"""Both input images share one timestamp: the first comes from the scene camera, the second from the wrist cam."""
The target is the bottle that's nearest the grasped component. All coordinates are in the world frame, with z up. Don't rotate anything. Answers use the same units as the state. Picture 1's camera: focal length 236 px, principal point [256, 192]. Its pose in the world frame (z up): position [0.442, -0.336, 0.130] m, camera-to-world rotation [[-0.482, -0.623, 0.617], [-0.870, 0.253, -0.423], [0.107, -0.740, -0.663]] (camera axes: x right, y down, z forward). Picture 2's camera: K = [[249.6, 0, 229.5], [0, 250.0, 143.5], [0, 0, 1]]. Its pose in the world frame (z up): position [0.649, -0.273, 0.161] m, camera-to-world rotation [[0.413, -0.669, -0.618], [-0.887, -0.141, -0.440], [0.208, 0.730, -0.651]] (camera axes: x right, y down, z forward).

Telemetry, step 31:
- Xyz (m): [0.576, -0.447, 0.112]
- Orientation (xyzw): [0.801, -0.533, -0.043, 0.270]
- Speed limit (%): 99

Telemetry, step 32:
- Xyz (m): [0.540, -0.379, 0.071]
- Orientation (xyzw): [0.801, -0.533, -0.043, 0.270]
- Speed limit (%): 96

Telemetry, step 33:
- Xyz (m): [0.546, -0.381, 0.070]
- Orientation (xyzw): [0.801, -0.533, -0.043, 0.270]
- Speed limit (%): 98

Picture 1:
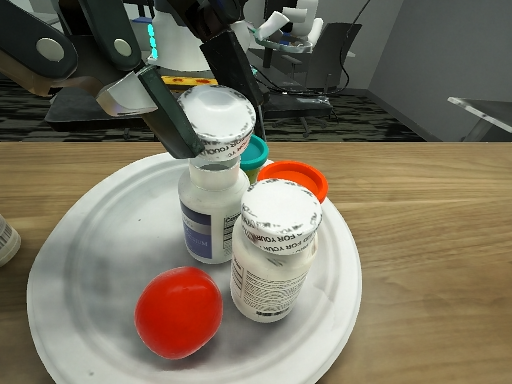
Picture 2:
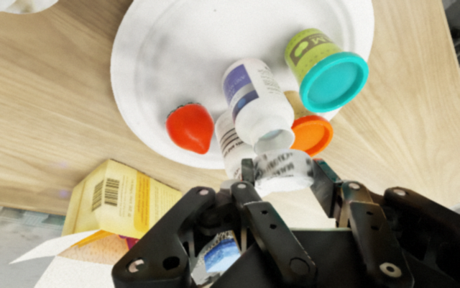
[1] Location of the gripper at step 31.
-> [0.576, -0.447, 0.112]
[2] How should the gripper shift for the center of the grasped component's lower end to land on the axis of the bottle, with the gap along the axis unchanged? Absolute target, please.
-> [0.546, -0.381, 0.070]
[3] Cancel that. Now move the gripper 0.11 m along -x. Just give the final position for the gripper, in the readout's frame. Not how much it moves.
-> [0.436, -0.381, 0.070]
